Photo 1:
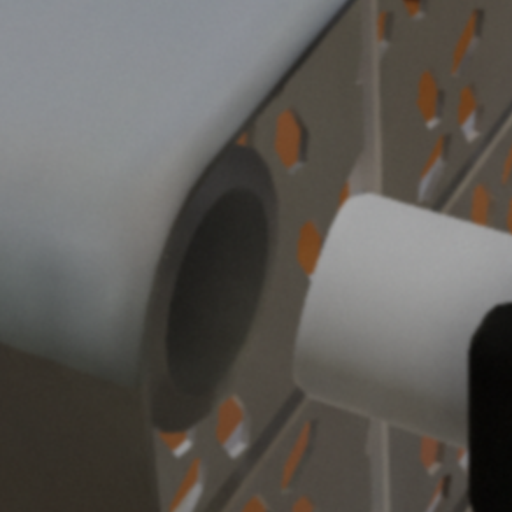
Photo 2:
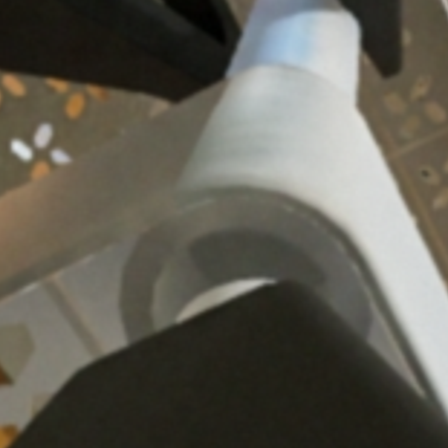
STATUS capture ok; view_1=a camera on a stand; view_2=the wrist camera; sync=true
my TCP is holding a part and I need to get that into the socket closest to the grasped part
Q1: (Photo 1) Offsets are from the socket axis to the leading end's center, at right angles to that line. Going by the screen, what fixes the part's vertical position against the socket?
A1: Bring it lower
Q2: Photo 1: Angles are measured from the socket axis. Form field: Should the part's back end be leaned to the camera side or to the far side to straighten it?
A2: The back end should be leaned 12° to the camera side.
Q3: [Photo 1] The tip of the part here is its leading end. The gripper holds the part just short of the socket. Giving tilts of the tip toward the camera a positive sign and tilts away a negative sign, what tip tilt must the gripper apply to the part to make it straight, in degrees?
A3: -12°
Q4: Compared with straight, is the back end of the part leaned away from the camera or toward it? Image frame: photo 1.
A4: Away from the camera
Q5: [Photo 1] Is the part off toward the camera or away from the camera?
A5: toward the camera
